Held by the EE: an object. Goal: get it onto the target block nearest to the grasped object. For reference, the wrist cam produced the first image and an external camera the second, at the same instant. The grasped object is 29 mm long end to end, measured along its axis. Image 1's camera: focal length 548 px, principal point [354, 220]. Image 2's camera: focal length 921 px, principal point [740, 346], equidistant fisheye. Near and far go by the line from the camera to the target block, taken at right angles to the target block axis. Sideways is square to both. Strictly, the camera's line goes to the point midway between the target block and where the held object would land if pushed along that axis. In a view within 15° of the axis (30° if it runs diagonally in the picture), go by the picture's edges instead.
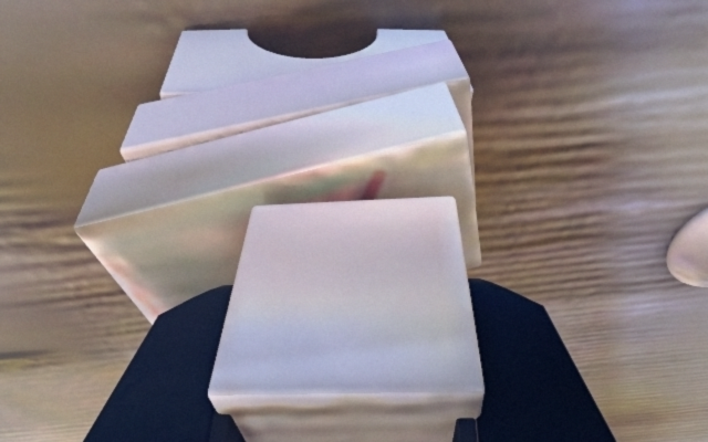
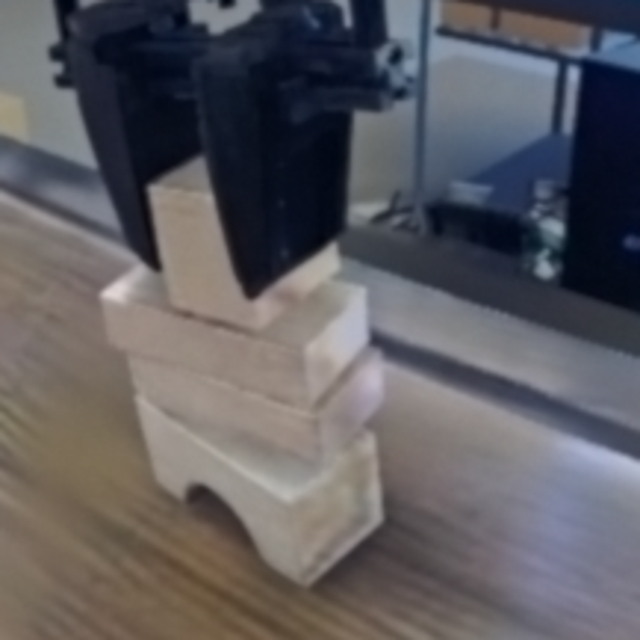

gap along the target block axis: 4.1 mm
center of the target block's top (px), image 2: [228, 290]
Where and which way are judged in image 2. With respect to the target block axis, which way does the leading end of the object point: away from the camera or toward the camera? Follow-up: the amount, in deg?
toward, 4°
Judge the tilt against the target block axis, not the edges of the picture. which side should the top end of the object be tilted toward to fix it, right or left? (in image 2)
right
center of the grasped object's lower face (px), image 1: [359, 265]
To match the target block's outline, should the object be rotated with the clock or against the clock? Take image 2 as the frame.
against
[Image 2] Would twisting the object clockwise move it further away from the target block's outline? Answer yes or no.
Yes
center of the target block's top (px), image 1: [292, 249]
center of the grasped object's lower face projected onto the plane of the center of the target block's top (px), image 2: [257, 304]
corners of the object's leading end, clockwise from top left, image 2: [171, 307], [252, 251], [341, 269], [260, 331]
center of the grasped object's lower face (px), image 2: [255, 288]
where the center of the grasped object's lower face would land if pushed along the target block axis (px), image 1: [357, 246]
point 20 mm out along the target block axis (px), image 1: [291, 356]
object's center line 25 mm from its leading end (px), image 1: [354, 419]
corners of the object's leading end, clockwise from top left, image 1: [249, 203], [455, 193], [449, 315], [285, 320]
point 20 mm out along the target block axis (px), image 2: [219, 210]
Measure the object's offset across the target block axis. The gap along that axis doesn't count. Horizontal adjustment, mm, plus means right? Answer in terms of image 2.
-6.4 mm
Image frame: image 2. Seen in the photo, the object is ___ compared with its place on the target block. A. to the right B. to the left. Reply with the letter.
A
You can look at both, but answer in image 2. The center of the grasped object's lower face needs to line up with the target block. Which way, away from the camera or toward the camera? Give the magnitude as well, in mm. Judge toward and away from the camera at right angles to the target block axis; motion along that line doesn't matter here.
away, 8.3 mm
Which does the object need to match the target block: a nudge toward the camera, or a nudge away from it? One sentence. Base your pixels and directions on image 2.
It needs a nudge away from the camera.
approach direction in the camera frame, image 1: [-0.08, -0.67, 0.74]
